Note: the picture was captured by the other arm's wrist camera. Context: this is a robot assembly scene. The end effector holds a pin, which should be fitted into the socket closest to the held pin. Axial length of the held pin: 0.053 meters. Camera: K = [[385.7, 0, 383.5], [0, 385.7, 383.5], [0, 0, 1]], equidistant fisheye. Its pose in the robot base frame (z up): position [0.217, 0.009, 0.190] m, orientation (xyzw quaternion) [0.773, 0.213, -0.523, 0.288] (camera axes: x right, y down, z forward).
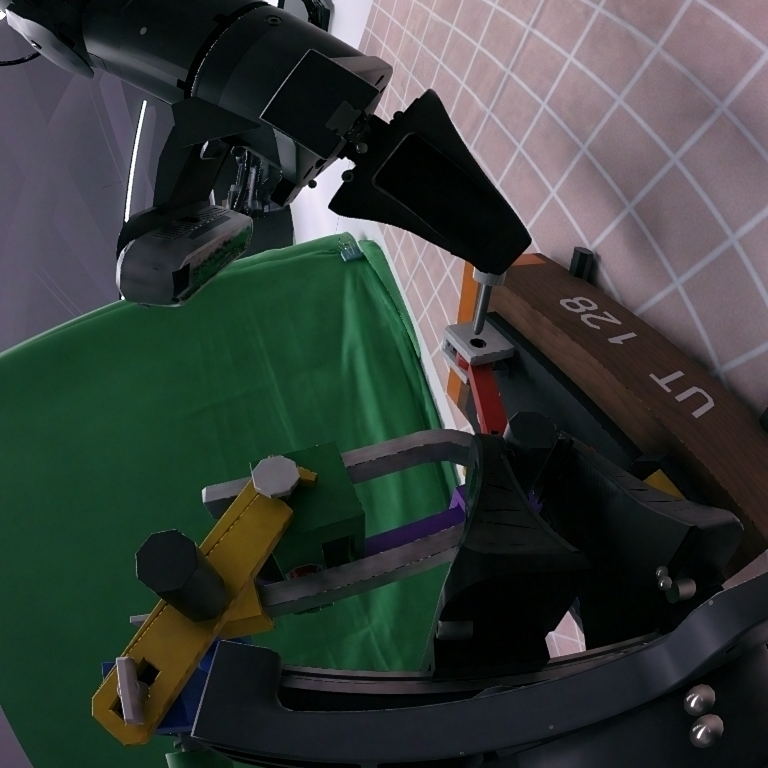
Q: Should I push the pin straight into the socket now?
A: No. Tilt the pin's tail end 2° left and 8° to the near side, pivoting on its leading end. Move the pin 2 mm right and 2 mm to the far side. Then guide it straight in.
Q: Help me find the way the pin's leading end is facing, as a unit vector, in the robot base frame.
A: [0.12, -0.99, 0.12]
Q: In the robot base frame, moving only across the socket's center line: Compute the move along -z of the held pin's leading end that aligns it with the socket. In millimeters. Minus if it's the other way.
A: 2
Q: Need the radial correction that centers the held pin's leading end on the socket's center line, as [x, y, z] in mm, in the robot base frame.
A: [-0.3, 0.0, -2.3]
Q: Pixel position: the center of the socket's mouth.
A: (478, 343)
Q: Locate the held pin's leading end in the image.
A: (476, 334)
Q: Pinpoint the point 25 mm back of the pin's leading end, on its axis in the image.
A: (487, 283)
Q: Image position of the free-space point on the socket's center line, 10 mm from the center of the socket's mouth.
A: (481, 325)
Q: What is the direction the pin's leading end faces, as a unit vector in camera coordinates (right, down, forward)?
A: [-0.10, 0.84, 0.54]
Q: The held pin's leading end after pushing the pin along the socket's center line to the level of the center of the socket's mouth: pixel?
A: (474, 344)
